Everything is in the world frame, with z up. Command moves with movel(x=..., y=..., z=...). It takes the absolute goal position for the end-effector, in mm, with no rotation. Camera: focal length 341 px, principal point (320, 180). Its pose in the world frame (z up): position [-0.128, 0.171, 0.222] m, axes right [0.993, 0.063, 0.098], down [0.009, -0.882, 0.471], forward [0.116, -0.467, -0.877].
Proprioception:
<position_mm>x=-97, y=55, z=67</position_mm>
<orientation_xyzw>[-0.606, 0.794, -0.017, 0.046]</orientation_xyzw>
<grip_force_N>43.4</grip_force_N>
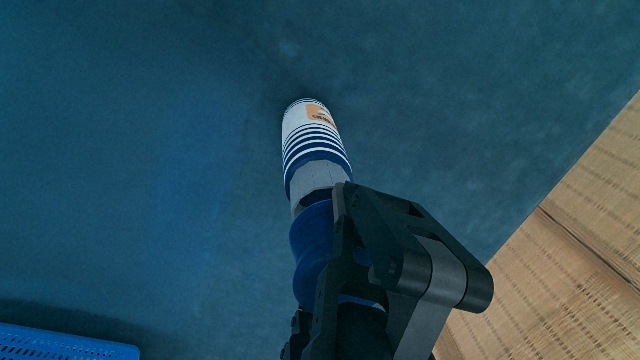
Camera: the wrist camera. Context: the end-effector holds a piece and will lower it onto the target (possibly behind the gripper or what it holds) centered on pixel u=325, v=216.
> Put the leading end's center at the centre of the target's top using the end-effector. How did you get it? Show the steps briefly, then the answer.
Now at x=-97, y=55, z=67
Move by x=-2, y=5, z=-11
x: -97 - 2 = -99
y: 55 + 5 = 60
z: 67 - 11 = 56
Answer: movel(x=-99, y=60, z=56)
